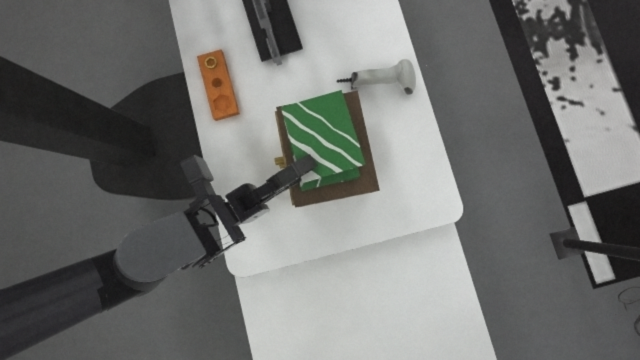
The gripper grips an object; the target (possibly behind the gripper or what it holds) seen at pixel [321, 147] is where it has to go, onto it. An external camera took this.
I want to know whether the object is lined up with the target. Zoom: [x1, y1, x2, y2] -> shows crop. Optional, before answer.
[210, 50, 410, 250]
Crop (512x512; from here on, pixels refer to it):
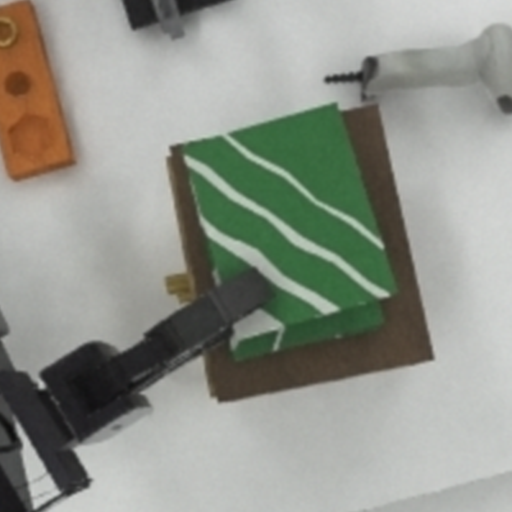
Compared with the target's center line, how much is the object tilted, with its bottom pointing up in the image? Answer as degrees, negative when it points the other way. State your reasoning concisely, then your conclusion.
Bottom at (288, 220)
10 mm back along its center line: (288, 216)
If it were straight, that would be at (287, 216)
The difference has a component of 0.3 px up in the image
At about 1.35 px/mm, that's 0.3 / 1.35 = 0.2 mm
Its upper end leans asin(0.2 / 10) = 1° that way, so its bottom points down in the image
Final answer: -1
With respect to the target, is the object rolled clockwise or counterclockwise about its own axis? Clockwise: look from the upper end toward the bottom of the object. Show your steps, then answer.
Across its bottom, its midline runs from (209, 243) to (365, 198)
Matched to the target, that would run from (208, 240) to (366, 200)
So it's rolled about 2° counterclockwise
Final answer: counterclockwise
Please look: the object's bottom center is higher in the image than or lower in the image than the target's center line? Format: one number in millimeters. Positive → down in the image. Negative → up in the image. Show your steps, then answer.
Bottom at (288, 220), target at (285, 249)
Gap along the axis ≈ 34.2 mm
Pushed straight on, it lands at (288, 232)
Its miss has a component of 17.4 px up in the image
Scale that way ≈ 1.25 px/mm
Offset = 17.4 / 1.25 = 13.9 mm
Final answer: -13.9
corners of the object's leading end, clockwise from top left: (182, 149), (336, 105), (396, 293), (237, 340)
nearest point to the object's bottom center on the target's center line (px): (285, 239)
